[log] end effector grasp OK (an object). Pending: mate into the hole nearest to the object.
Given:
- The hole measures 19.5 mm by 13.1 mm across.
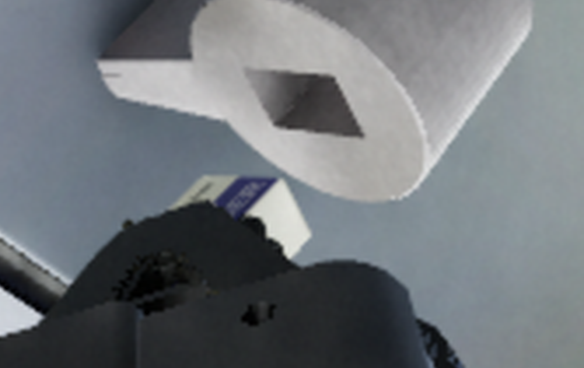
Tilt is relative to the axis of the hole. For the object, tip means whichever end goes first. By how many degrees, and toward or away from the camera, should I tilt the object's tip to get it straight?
6.3 degrees, toward the camera.
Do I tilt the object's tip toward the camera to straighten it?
Yes.
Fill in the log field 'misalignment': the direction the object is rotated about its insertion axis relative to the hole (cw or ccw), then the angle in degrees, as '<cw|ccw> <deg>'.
ccw 6.3
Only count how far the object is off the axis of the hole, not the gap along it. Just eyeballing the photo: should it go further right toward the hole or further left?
It should go further left.
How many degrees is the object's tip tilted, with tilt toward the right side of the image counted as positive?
5.1°
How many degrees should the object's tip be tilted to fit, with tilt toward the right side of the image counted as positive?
-5.1°
